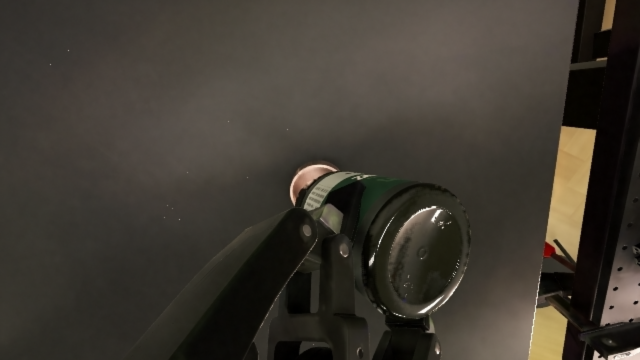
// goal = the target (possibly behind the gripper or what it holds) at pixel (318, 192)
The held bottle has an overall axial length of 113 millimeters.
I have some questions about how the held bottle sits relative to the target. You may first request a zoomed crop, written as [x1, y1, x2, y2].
[170, 90, 440, 360]
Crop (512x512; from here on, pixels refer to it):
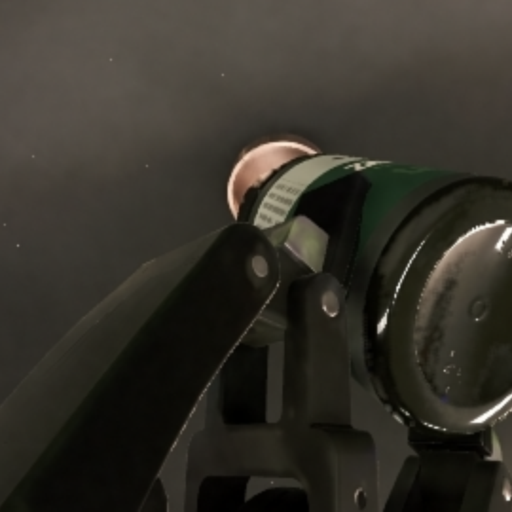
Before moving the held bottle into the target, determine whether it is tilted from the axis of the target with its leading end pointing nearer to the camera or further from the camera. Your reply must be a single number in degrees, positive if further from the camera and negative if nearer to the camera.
+10
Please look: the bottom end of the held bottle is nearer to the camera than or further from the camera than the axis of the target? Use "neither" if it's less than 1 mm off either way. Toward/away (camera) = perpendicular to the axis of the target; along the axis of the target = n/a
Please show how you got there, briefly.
Leading end at (286, 218), target at (282, 194)
Gap along the axis ≈ 18.6 mm
Pushed straight in, it lands at (285, 203)
Its miss has a component of 9.0 px further from the camera
Scale that way ≈ 1.89 px/mm
Offset = 9.0 / 1.89 = 4.8 mm
Answer: further
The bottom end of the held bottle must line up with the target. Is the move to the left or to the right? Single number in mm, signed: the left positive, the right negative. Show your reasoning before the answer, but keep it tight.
Leading end at (286, 218), target at (282, 194)
Gap along the axis ≈ 18.6 mm
Pushed straight in, it lands at (285, 203)
Its miss has a component of 2.0 px to the right
Scale that way ≈ 2.04 px/mm
Offset = 2.0 / 2.04 = 1.0 mm
Answer: +1.0
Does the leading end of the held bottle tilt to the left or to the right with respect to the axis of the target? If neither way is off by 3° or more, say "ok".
left
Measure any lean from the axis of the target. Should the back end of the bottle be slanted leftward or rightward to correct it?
It should be slanted leftward.
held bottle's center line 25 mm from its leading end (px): (312, 230)
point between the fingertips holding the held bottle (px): (402, 252)
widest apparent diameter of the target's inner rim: 100 px
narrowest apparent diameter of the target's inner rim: 91 px
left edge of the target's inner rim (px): (232, 198)
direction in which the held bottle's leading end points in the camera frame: [-0.42, -0.10, 0.90]
